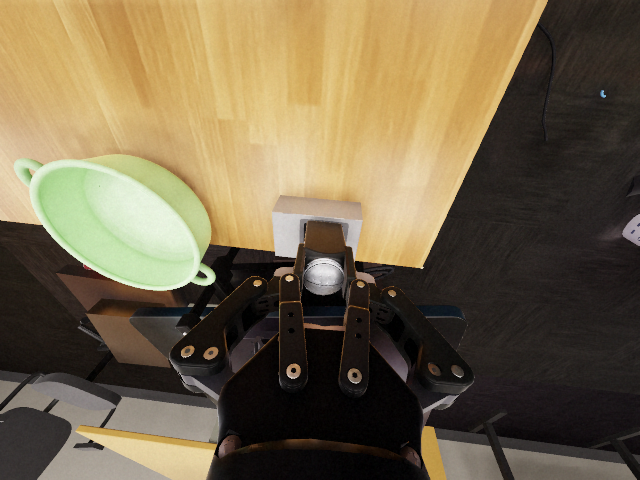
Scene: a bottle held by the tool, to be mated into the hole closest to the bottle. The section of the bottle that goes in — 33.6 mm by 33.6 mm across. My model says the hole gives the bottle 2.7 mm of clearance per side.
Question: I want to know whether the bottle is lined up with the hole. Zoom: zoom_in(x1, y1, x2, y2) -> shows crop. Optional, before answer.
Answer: zoom_in(250, 190, 380, 320)
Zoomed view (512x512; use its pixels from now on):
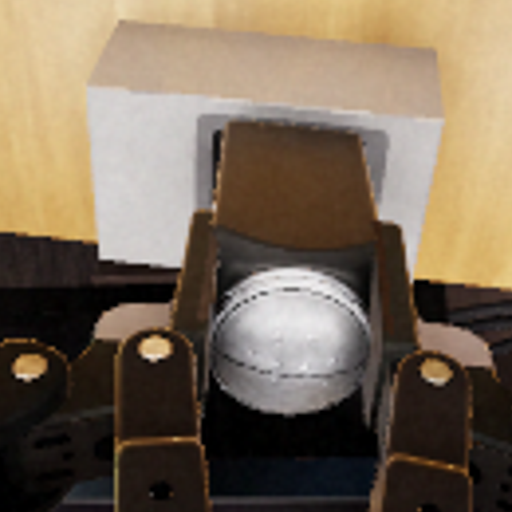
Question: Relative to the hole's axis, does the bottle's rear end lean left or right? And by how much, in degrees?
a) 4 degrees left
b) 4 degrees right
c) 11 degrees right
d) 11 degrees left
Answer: b
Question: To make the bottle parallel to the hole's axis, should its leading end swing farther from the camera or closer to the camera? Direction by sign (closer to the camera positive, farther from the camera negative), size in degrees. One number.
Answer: 8
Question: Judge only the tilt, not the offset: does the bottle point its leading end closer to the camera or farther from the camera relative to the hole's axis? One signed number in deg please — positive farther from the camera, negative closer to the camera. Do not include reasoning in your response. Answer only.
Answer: 8
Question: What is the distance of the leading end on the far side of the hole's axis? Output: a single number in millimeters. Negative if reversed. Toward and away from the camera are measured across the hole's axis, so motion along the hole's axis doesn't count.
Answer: -6.9
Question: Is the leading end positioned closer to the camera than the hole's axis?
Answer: yes
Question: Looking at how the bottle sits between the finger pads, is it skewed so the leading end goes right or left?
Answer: left
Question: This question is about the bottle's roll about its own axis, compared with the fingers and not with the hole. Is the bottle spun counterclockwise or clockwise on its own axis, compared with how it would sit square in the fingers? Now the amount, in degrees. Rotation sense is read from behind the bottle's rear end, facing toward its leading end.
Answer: 2 degrees clockwise
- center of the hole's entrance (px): (286, 199)
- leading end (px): (285, 184)
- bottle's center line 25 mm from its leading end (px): (287, 238)
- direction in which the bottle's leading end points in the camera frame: [0.00, -0.49, 0.87]
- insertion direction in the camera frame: [0.09, -0.60, 0.80]
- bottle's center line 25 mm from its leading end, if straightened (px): (276, 249)
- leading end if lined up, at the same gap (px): (285, 207)
